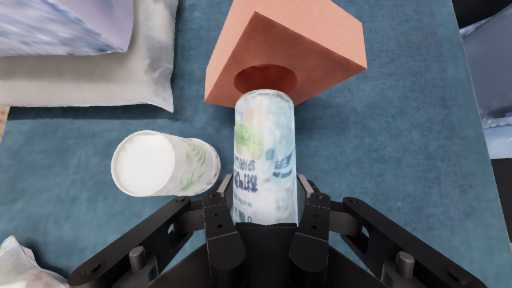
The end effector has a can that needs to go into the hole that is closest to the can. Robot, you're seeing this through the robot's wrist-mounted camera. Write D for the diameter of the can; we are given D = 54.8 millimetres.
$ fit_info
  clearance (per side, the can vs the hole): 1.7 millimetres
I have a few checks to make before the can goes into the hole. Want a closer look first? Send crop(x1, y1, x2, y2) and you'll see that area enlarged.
crop(150, 10, 400, 260)
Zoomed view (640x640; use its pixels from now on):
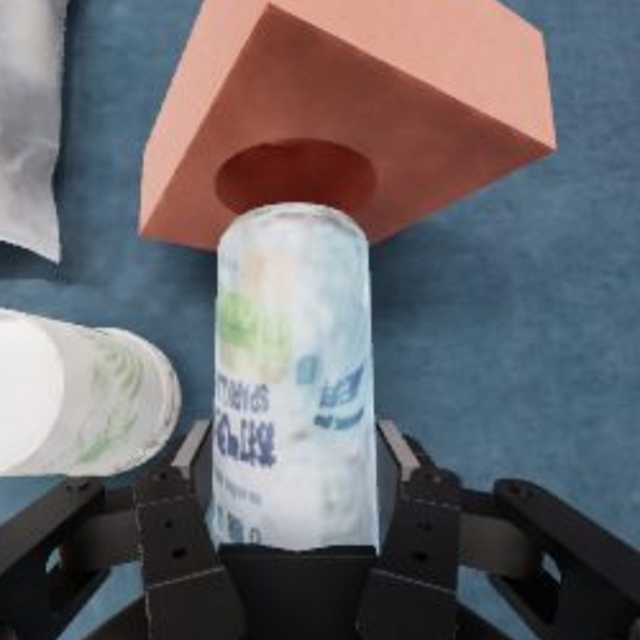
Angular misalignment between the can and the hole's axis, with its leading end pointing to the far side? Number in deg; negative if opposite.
0
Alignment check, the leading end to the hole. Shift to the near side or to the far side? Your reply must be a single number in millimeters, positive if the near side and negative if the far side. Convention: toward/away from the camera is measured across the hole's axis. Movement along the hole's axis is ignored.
9
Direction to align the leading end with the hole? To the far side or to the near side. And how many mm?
9 mm to the near side
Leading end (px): (292, 233)
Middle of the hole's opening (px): (295, 190)
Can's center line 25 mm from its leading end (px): (292, 298)
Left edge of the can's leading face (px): (227, 234)
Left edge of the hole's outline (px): (215, 192)
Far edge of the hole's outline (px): (295, 225)
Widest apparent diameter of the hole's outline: 164 px
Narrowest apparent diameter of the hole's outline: 87 px
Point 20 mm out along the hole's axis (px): (295, 242)
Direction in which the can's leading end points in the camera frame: [0.00, -0.99, 0.17]
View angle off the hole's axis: 61°
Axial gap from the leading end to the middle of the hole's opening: 13 mm
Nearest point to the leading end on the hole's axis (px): (295, 223)
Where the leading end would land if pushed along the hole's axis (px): (292, 202)
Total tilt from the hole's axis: 0°
